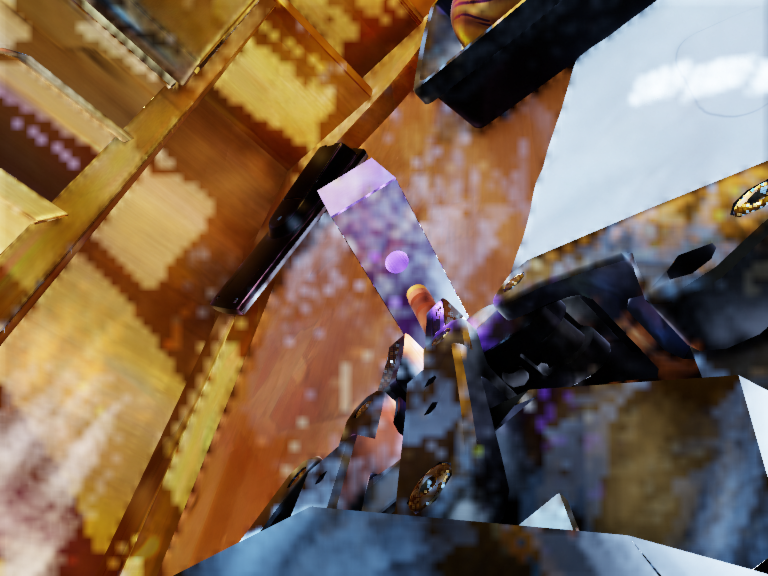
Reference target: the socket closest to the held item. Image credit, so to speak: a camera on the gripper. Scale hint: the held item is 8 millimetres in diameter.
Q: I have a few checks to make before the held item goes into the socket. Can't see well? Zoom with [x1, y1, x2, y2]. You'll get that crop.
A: [380, 240, 480, 340]
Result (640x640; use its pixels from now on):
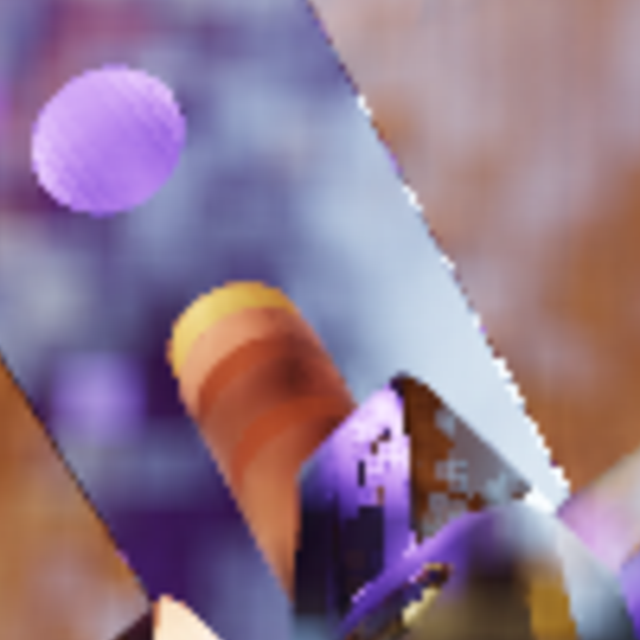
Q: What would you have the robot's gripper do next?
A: Tilt the held item's rear end 8 deg toward the top of the picture, pivoting on its leading end. Move the held item 3.6 mm left and 6.8 mm toward the top of the picture. Then slide it straight in.
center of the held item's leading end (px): (234,339)
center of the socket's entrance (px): (108,141)
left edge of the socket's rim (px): (33,148)
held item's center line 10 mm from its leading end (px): (290,440)
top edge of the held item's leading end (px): (239,280)
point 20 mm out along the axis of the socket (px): (207,277)
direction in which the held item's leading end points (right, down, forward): [-0.24, -0.52, 0.82]
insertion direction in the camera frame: [-0.24, -0.40, 0.89]
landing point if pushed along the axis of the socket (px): (167,245)
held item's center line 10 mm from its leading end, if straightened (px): (290,417)
